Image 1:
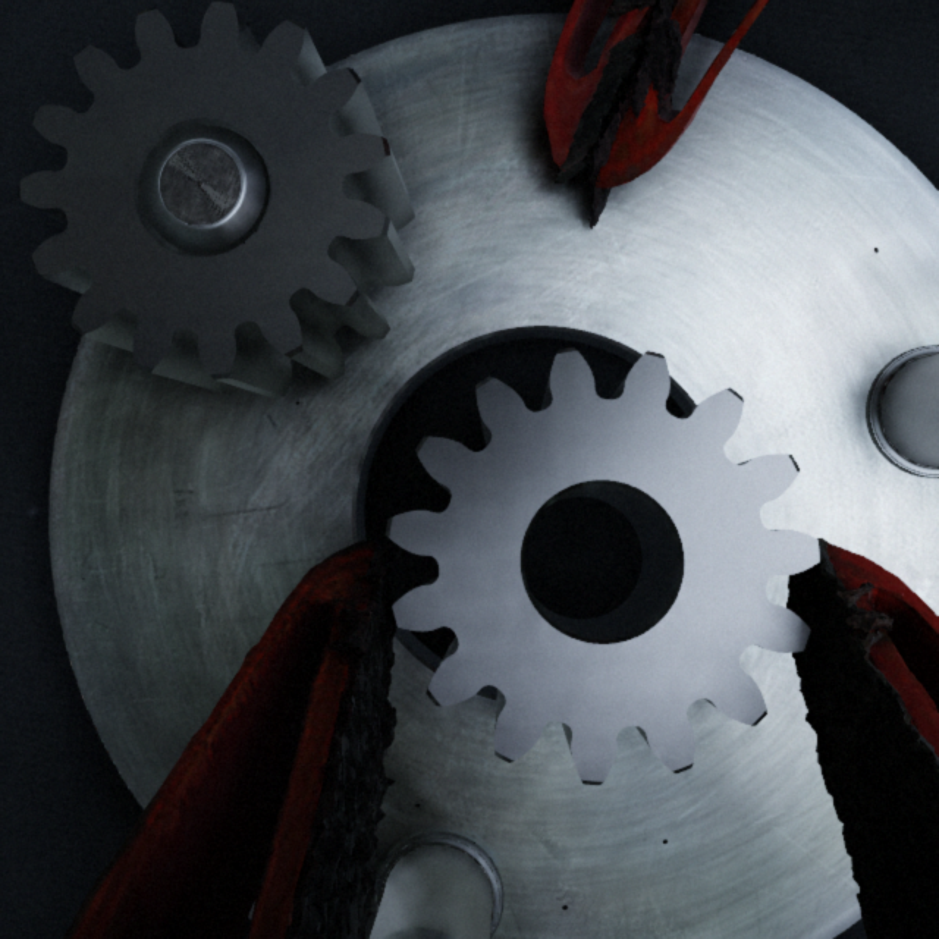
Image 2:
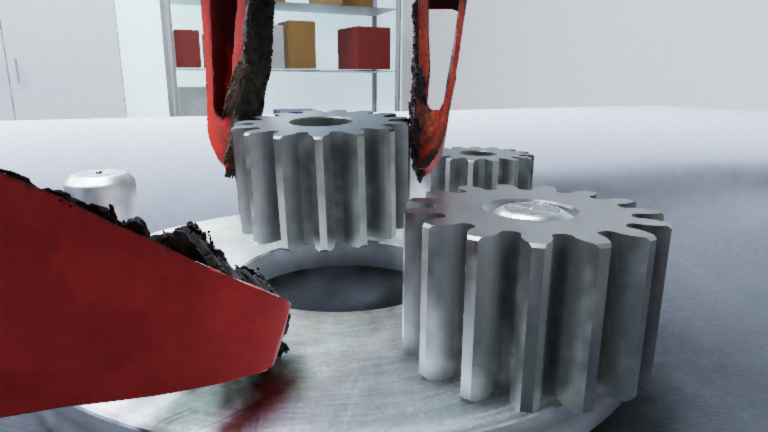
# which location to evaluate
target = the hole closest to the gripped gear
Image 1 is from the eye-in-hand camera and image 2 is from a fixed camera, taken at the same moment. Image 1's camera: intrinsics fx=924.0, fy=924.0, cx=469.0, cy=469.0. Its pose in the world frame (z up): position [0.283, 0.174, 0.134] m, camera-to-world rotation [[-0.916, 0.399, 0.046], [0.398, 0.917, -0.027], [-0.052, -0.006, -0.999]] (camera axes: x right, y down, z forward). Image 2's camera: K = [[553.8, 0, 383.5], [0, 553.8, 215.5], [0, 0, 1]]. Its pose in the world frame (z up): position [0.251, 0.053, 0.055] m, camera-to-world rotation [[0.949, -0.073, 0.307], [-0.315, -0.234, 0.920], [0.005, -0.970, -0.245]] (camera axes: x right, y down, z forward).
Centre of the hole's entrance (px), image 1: (540, 515)
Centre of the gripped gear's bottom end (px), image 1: (580, 557)
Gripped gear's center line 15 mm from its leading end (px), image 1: (592, 559)
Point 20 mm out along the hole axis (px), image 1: (544, 523)
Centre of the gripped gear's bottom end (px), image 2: (327, 221)
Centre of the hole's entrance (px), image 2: (343, 269)
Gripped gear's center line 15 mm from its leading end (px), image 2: (324, 163)
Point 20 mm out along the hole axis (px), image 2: (342, 190)
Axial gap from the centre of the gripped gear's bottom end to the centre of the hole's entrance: 11 mm
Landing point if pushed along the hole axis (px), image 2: (327, 262)
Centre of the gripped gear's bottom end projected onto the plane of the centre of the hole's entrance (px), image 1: (575, 550)
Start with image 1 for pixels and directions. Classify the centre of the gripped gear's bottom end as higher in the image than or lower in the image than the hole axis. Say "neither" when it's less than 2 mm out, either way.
Lower
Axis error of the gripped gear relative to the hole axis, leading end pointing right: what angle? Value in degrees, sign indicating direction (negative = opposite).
-0.8
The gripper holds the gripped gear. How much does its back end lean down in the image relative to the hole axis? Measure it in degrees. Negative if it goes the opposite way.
-4.2
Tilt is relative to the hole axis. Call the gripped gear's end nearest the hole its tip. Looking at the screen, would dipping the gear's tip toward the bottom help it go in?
No
